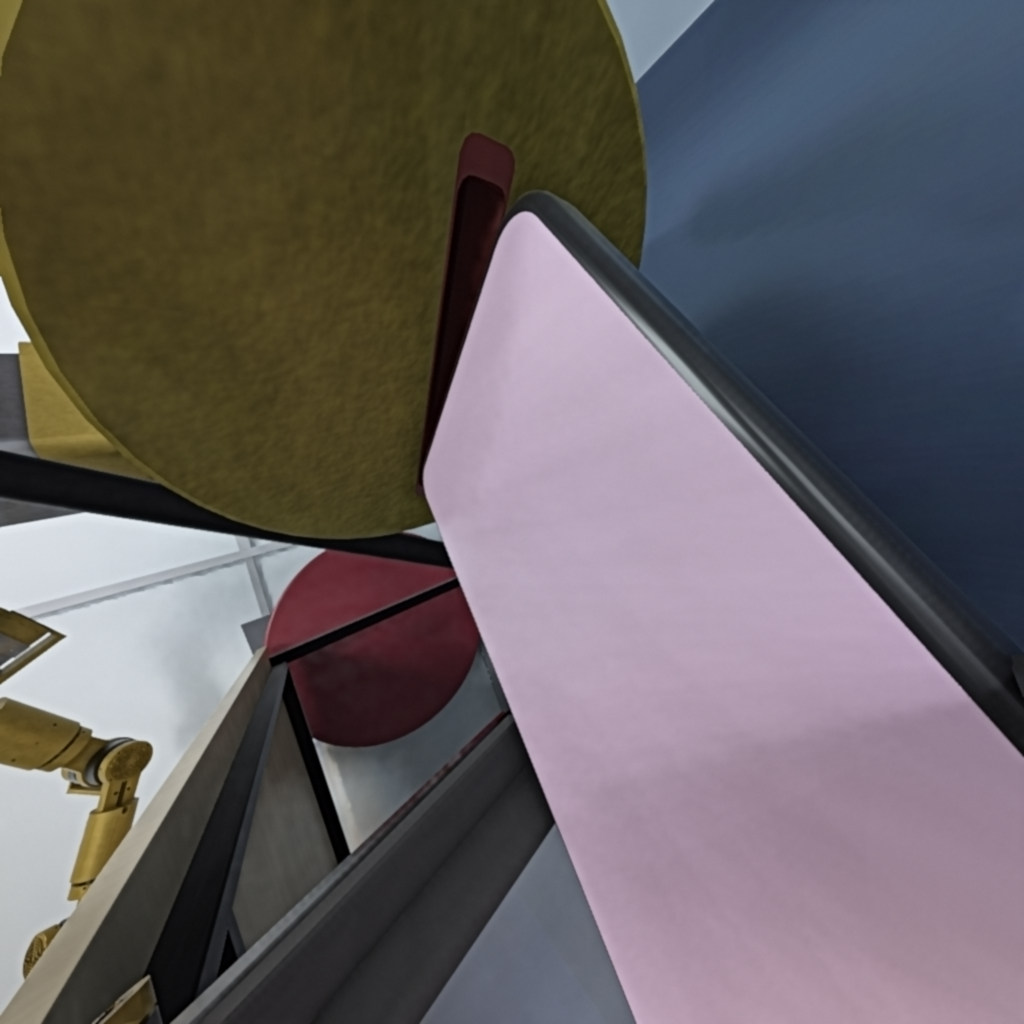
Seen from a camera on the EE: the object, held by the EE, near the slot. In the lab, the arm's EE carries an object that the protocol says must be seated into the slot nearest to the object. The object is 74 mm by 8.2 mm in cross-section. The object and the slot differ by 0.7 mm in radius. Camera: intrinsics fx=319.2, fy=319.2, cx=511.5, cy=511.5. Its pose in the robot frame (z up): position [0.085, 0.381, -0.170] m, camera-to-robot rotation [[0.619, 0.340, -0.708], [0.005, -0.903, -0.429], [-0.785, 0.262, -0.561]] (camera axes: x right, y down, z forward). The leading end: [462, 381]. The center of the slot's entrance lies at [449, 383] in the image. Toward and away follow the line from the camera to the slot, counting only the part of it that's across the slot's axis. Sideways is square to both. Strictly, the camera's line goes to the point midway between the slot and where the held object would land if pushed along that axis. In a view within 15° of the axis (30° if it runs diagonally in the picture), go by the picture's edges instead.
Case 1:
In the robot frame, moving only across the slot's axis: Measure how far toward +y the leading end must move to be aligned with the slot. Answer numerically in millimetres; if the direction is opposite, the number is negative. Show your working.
Move to the right ≈ -2.8 mm, along [0.35, 0.63, -0.70]
Move further from the camera ≈ 3.9 mm, along [-0.34, -0.61, -0.71]
y: -2.8 × 0.63 + 3.9 × -0.61 = -4.1 mm
Final answer: -4.1

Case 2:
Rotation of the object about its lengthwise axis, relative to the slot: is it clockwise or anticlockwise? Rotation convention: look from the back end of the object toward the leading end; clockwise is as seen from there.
Clockwise

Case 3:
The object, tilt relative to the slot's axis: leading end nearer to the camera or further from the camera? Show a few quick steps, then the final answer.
If it were straight, the object would be seen about 43° from end-on
It's seen about 45° from end-on
Its back end leans 45 - 43 = 2° further from the camera, so its leading end points nearer to the camera
Final answer: Nearer

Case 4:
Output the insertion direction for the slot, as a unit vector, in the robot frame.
[-0.88, 0.48, 0.00]

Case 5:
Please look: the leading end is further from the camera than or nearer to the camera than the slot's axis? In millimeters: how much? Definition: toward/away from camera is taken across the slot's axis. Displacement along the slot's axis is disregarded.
3.9 mm nearer

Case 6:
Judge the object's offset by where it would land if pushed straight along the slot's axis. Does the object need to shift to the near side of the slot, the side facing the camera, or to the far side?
far

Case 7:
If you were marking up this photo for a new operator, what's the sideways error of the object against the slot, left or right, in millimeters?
Right, 2.8 mm
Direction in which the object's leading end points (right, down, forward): [-0.42, -0.83, 0.36]
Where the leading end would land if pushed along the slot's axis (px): [449, 365]
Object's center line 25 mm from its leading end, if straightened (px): [521, 450]
